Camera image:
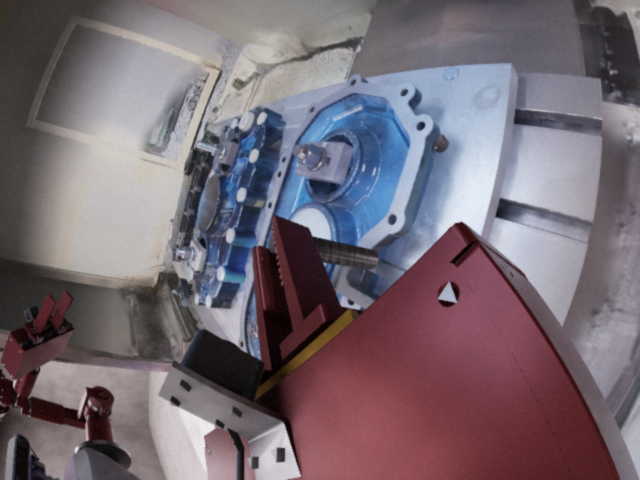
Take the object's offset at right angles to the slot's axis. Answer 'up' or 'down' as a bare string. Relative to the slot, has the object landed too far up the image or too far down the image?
up
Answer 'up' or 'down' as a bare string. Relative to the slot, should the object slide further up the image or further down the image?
down
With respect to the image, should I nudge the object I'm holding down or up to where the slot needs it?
down
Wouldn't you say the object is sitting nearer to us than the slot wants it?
Yes
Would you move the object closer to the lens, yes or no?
No
